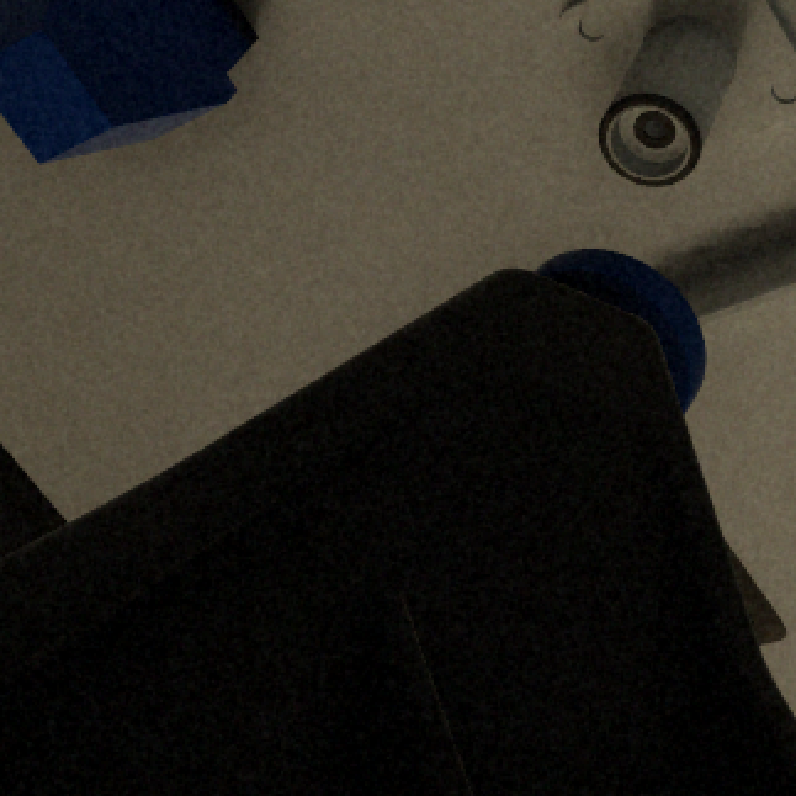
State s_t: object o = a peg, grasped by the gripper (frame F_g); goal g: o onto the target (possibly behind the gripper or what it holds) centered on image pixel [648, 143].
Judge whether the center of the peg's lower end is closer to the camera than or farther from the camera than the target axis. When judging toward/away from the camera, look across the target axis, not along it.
Farther
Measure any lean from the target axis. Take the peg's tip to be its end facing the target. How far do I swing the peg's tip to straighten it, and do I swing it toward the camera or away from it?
3°, toward the camera
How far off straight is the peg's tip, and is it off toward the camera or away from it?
3°, away from the camera
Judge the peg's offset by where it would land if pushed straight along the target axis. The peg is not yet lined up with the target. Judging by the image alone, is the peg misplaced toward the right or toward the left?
Toward the right
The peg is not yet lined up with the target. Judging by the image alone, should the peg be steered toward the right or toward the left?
Toward the left
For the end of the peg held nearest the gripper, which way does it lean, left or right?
left
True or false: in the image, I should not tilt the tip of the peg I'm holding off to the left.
False
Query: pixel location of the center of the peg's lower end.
[610, 339]
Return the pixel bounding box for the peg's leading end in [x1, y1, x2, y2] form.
[517, 245, 708, 428]
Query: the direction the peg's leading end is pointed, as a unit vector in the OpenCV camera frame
[0.43, -0.45, 0.78]
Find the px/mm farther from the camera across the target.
10.8
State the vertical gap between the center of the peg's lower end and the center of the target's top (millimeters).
21.9
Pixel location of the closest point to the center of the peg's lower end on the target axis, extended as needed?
[578, 292]
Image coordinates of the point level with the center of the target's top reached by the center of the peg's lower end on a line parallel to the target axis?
[676, 186]
